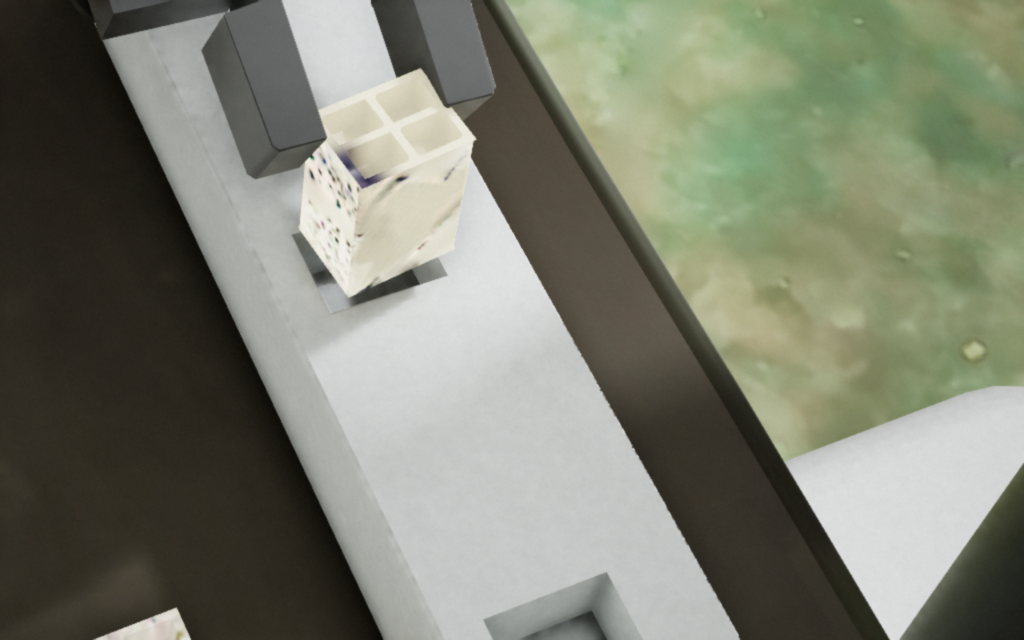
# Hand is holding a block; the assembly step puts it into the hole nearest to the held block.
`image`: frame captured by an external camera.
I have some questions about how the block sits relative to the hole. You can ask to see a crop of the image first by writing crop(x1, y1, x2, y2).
crop(200, 60, 530, 390)
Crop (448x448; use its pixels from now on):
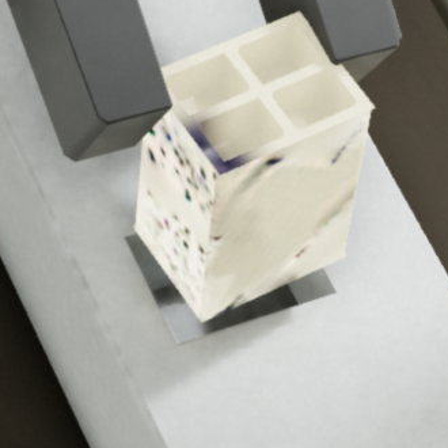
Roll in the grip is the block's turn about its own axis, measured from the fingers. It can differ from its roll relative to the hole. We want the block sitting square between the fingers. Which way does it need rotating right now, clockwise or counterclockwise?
It needs rotating clockwise, by 9°.
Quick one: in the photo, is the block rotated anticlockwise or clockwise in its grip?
It's rotated anticlockwise in its grip.
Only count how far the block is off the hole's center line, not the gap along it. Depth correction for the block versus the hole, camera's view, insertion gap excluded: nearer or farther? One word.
farther
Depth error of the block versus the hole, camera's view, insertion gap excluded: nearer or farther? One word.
nearer
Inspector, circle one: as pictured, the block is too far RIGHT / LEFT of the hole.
Right
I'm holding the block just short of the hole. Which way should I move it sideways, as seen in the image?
Left.
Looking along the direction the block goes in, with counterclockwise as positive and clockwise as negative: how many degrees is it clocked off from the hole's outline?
8°
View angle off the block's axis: 37°
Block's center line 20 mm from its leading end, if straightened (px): [256, 120]
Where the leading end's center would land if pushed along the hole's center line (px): [235, 276]
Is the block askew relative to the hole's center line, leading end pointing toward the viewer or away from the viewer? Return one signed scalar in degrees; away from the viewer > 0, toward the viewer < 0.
-1
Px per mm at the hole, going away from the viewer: 7.8
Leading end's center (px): [239, 241]
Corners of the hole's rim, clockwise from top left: [124, 237], [281, 189], [336, 292], [177, 343]
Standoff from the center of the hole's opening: 6.4 mm
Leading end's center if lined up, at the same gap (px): [235, 229]
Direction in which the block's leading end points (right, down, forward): [-0.14, 0.56, 0.82]
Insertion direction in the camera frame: [-0.13, 0.54, 0.83]
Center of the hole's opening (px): [230, 265]
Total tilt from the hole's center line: 1°
